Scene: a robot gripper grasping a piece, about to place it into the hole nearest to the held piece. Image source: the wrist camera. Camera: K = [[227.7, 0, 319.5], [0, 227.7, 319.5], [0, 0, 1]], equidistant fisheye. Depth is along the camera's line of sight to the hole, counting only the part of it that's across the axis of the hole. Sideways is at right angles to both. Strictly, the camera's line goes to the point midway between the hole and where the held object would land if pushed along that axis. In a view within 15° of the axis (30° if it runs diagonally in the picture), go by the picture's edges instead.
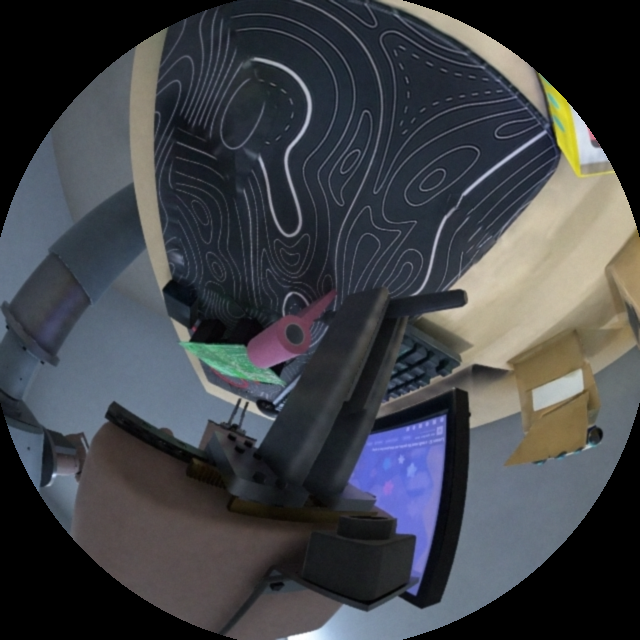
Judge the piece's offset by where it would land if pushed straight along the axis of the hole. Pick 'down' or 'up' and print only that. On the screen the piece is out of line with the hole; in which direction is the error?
up
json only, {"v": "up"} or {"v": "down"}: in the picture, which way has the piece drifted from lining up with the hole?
{"v": "up"}
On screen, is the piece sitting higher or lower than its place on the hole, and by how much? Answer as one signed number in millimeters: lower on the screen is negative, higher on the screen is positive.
+1.9 mm
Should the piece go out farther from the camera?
No
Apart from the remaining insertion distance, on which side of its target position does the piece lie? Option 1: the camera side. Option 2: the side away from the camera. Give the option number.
2
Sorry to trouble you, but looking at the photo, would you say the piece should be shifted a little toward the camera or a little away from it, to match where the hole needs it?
toward
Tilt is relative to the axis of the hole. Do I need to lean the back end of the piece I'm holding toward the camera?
No.
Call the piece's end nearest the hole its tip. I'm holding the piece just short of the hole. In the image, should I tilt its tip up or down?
Down
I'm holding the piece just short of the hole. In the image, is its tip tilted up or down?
Up
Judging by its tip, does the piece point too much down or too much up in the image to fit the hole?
up
